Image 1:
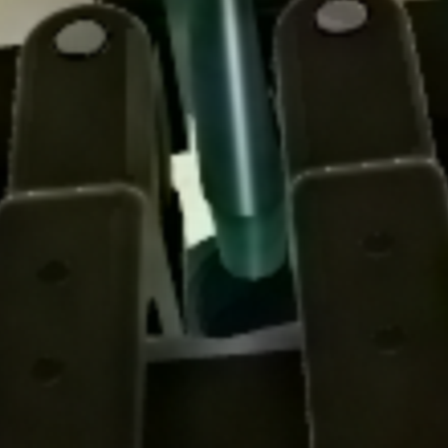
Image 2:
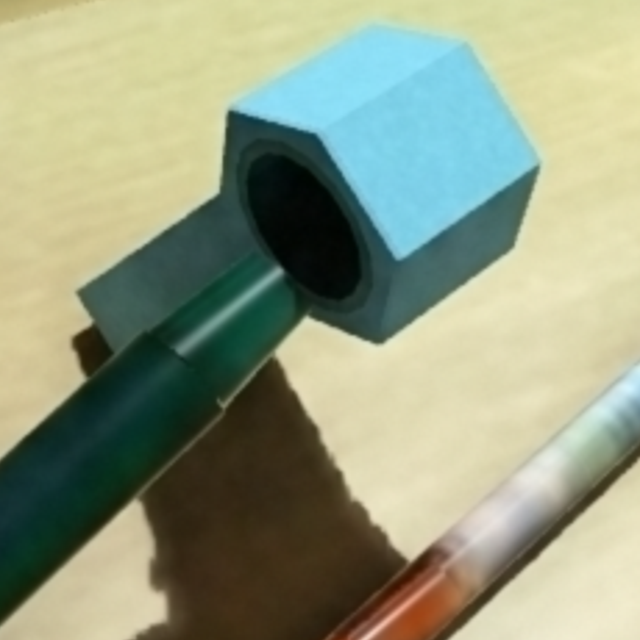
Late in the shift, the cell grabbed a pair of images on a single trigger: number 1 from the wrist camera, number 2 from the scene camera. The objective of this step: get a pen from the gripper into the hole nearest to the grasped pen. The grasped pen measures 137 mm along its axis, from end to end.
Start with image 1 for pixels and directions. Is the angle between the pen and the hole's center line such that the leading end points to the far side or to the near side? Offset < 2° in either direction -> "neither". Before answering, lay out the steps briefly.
If it were straight, the pen would be seen about 25° from end-on
It's seen about 42° from end-on
Its back end leans 42 - 25 = 17° to the far side, so its leading end points to the near side
Answer: Near side

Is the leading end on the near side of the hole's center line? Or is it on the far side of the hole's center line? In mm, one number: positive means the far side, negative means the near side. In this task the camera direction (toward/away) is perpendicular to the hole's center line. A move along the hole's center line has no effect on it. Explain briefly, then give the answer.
Image 1: leading end at (253, 255), hole at (258, 304)
Image 2: leading end at (281, 280), hole at (302, 227)
Let g be the gap along the axis, d the offset away from image 1's camera, and s the offset to the right in image 1
s ≈ 0.1 mm
In image 1 it looks 6.7 mm out along the axis: 0.4 g + 0.92 d = 6.7
In image 2 it looks 4.7 mm out along the axis: 0.88 g + 0.4 d + 0.27 s = 4.7
Solving: g = 2.5 mm, d = 6.2 mm
Answer: 6.2
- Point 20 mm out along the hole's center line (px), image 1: (251, 240)
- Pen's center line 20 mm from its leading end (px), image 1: (243, 150)
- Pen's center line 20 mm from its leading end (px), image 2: (136, 414)
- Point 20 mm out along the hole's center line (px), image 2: (146, 329)
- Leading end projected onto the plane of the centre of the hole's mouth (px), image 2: (300, 267)
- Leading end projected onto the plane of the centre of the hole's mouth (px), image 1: (254, 263)

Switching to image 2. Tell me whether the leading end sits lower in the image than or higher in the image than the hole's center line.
Lower

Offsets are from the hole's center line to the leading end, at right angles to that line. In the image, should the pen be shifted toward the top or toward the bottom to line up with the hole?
Toward the top
